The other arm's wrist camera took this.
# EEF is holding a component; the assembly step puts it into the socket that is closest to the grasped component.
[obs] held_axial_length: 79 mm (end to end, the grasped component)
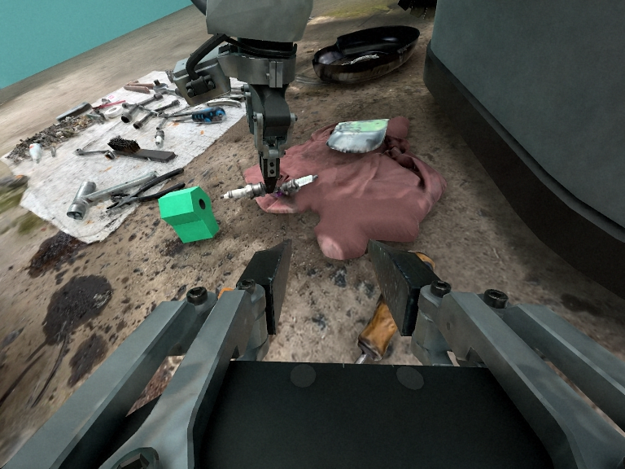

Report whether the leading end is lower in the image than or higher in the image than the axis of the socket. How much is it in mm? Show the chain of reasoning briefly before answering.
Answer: Leading end at (220, 197), socket at (202, 204)
Gap along the axis ≈ 33.4 mm
Pushed straight in, it lands at (198, 201)
Its miss has a component of 2.8 px up in the image
Scale that way ≈ 0.73 px/mm
Offset = 2.8 / 0.73 = 3.8 mm
So: higher, 3.8 mm
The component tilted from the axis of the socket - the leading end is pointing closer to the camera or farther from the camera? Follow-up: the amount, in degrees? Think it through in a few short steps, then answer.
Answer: If it were straight, the component would be seen about 63° from end-on
It's seen about 74° from end-on
Its tail end leans 74 - 63 = 11° farther from the camera, so its leading end points closer to the camera
So: closer, 11°
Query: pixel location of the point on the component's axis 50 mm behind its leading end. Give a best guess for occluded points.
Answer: (256, 189)
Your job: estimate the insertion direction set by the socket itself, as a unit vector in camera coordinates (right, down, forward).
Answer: [-0.98, 0.18, 0.13]
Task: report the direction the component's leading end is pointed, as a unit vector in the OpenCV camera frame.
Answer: [-0.97, 0.22, -0.06]
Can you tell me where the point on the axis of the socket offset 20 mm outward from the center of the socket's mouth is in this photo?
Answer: (214, 201)
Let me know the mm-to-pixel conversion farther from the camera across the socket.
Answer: 0.4
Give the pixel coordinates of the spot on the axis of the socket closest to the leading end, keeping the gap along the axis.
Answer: (223, 199)
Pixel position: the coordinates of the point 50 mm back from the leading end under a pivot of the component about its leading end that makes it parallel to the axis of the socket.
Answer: (254, 189)
